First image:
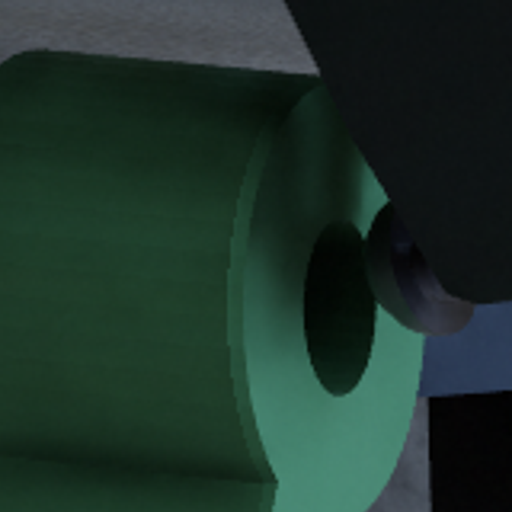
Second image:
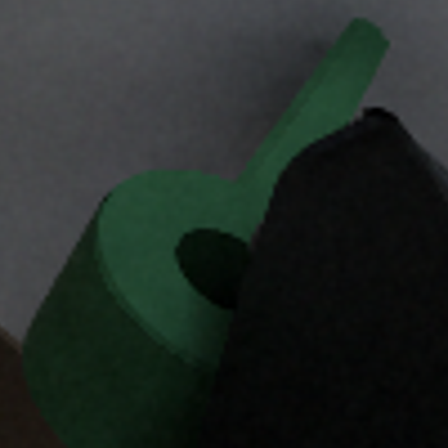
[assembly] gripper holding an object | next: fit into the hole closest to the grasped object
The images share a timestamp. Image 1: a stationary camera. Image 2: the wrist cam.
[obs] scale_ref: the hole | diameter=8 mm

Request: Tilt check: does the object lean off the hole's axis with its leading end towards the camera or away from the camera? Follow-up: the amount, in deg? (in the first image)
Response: 14° away
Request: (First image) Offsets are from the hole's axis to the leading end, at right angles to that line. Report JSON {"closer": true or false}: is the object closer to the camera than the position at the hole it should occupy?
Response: {"closer": true}
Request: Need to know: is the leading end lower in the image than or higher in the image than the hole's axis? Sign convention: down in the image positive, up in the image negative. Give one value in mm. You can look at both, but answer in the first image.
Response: -1.9
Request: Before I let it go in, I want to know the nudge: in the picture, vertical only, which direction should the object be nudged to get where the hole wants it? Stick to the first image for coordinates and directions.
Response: Down
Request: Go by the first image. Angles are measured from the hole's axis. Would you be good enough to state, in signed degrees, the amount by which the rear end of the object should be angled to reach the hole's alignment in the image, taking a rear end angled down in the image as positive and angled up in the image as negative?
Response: +12°
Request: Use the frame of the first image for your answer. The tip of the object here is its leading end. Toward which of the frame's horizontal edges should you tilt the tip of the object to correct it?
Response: Toward the top edge
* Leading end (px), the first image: [393, 270]
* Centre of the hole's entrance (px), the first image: [340, 308]
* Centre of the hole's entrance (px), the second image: [226, 270]
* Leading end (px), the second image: [272, 266]
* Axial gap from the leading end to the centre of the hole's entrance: 3.2 mm
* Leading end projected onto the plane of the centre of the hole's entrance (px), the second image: [251, 297]
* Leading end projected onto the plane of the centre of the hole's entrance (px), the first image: [324, 263]
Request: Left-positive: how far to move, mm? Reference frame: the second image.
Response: 2.5 mm
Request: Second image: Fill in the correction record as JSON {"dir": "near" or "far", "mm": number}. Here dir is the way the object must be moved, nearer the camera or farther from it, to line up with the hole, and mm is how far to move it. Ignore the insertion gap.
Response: {"dir": "far", "mm": 0.9}
